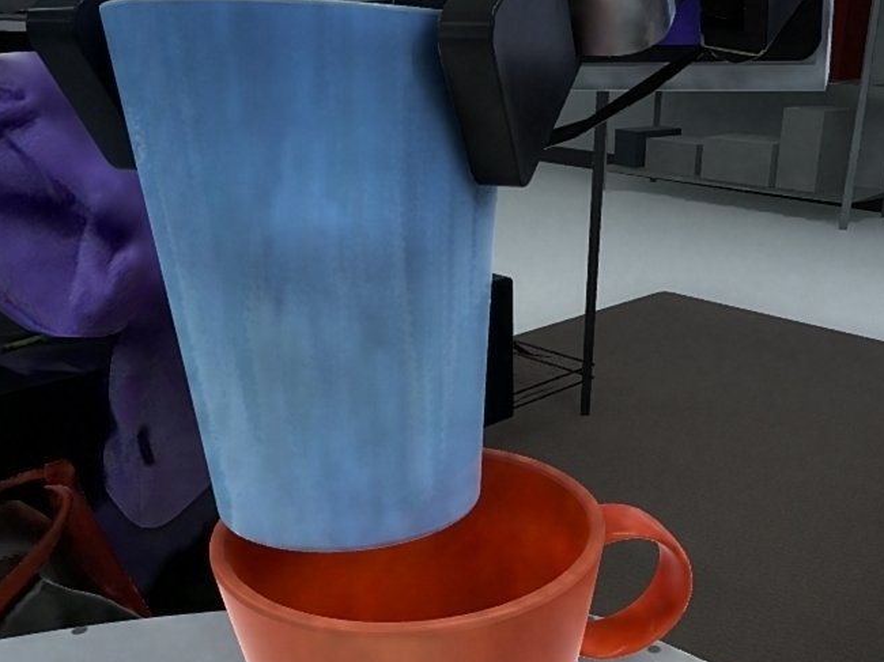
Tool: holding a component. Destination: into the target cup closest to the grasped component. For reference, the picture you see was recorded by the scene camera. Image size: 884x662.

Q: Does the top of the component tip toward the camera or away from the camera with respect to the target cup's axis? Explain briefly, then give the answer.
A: If it were straight, the component would be seen about 63° from end-on
It's seen about 68° from end-on
Its top leans 68 - 63 = 5° away from the camera, so its lower end points toward the camera
=> Away

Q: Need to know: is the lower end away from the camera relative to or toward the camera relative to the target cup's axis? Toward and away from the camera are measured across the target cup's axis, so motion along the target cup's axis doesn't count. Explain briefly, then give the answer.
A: Lower end at [354, 500], target cup at [414, 519]
Gap along the axis ≈ 2.9 mm
Pushed straight in, it lands at [355, 517]
Its miss has a component of 6.8 px away from the camera
Scale that way ≈ 3.07 px/mm
Offset = 6.8 / 3.07 = 2.2 mm
=> Away

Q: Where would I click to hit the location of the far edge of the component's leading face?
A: [354, 457]

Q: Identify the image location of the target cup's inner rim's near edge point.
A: [427, 619]

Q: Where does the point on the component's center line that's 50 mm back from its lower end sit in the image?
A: [325, 151]

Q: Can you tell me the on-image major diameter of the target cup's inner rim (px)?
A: 366 px

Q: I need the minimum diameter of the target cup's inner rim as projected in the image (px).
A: 171 px

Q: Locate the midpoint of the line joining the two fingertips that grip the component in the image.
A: [279, 138]

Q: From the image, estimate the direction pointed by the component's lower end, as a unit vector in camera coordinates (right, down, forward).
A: [-0.02, 0.93, 0.36]
